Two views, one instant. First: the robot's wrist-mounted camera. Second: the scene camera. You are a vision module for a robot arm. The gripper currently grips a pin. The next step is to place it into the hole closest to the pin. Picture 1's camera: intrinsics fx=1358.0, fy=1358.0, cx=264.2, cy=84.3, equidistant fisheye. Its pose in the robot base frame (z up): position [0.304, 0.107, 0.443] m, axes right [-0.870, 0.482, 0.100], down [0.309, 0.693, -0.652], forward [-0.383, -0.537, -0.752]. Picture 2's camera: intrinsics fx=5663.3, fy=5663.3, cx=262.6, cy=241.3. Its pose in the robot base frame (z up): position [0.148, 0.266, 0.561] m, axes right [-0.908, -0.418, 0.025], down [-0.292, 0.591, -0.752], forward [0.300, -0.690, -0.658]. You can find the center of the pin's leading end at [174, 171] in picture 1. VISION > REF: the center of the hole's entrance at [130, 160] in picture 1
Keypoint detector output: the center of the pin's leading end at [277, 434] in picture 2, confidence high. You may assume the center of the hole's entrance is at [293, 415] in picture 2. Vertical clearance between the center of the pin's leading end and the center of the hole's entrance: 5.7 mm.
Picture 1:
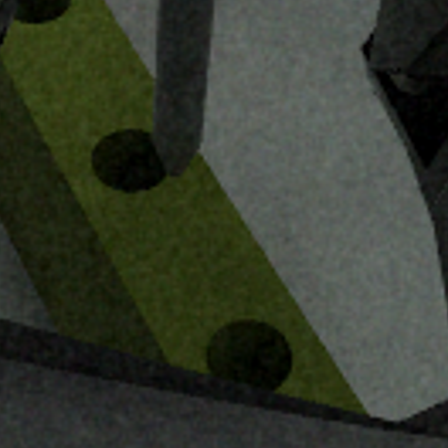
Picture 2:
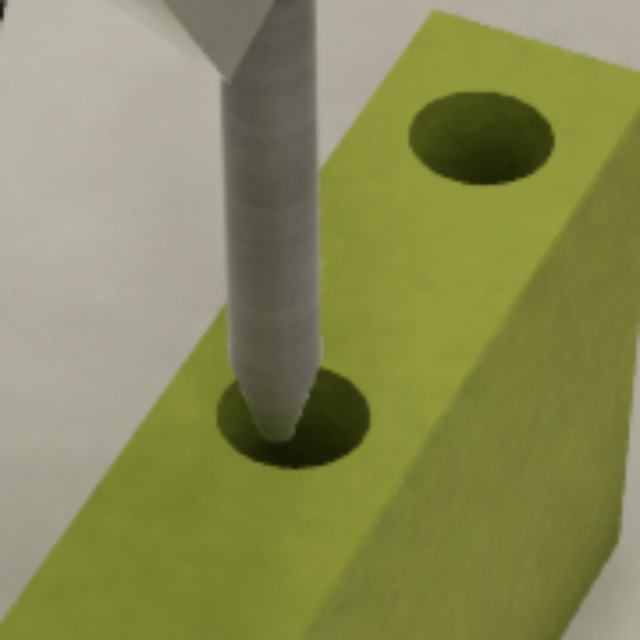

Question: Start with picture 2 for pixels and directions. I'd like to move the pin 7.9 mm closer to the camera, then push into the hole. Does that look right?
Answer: Not yet. That move goes the wrong way. Tilt the pin's top 2 deg right, pivoting on its leading end. Move the pin 7.9 mm farther from the camera. Then push it straight in.
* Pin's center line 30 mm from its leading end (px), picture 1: [185, 10]
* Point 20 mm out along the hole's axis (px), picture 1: [135, 56]
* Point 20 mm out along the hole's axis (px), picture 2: [302, 187]
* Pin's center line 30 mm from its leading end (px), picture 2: [268, 83]
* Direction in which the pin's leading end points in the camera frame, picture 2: [0.02, 0.74, 0.67]
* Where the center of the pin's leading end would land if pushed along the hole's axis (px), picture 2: [274, 497]
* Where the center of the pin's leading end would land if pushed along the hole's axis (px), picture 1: [172, 199]
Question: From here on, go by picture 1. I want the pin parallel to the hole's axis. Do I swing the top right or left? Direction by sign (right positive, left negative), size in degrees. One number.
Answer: 1
